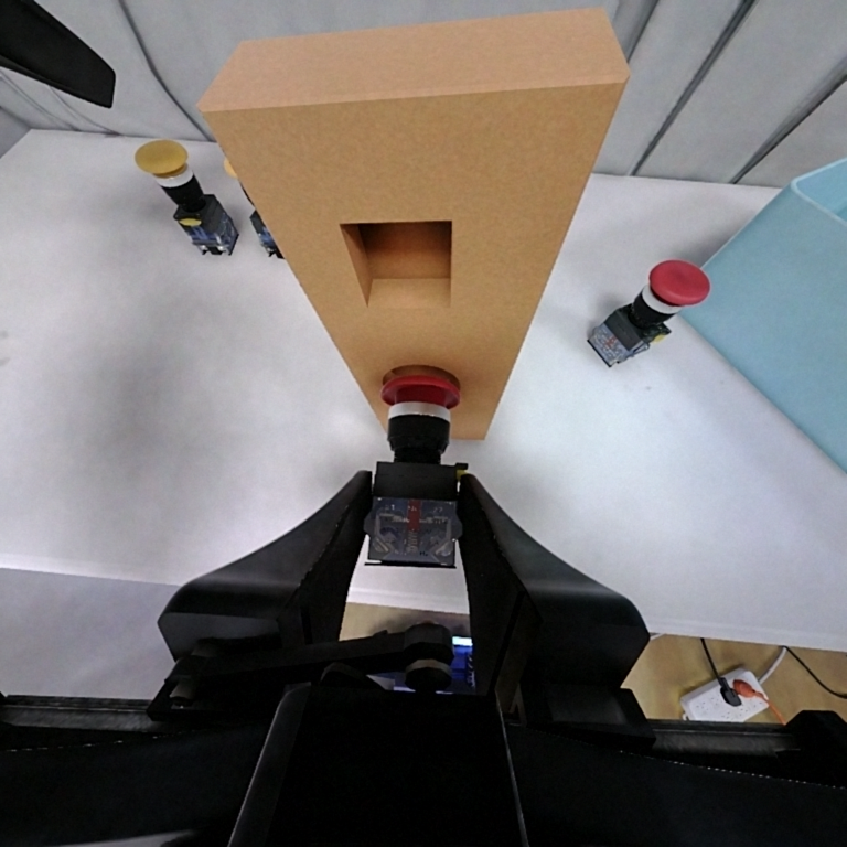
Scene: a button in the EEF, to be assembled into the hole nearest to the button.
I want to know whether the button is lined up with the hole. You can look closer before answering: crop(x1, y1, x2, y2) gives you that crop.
crop(270, 280, 590, 600)
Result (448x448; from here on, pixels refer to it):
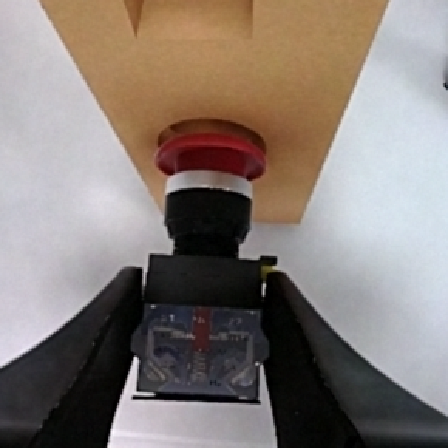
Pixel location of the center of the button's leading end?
(211, 151)
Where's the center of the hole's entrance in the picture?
(211, 149)
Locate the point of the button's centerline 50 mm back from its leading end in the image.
(202, 300)
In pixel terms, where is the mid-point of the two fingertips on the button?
(203, 292)
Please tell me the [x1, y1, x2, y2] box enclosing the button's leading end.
[160, 129, 262, 169]
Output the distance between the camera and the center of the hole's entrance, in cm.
14.4 cm
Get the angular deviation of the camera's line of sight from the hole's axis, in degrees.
61°
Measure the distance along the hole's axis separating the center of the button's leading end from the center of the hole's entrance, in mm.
3.9 mm
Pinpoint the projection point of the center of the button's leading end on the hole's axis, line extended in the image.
(210, 158)
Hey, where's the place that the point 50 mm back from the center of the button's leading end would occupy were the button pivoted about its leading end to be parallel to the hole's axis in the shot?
(199, 299)
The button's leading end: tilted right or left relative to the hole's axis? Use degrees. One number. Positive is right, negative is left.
-1
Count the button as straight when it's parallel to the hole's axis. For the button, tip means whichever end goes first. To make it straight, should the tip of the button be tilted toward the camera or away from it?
The tip should be tilted 5° away from the camera.
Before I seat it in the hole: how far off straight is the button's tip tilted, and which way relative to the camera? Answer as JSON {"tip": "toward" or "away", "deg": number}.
{"tip": "toward", "deg": 5}
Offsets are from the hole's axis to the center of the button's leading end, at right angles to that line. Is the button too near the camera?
Yes
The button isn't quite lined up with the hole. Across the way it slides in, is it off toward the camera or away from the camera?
toward
